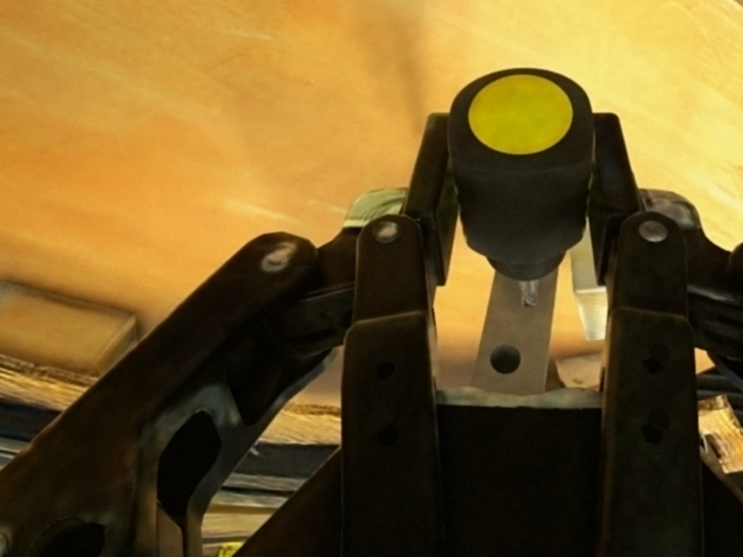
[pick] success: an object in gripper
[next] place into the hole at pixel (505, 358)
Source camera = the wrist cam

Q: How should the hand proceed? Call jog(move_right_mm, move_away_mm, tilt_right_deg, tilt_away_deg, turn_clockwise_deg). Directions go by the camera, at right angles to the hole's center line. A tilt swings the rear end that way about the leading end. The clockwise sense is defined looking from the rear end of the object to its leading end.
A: jog(-6.2, -17.2, 4, 7, 0)
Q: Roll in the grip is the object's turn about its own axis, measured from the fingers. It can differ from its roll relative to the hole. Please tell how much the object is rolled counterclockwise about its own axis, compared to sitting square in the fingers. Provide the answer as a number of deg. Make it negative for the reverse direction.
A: -8
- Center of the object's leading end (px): [530, 305]
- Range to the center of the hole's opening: 20.0 cm
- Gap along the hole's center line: 5 mm
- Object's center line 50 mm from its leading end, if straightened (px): [541, 213]
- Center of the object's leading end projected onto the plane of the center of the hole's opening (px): [529, 313]
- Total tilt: 8°
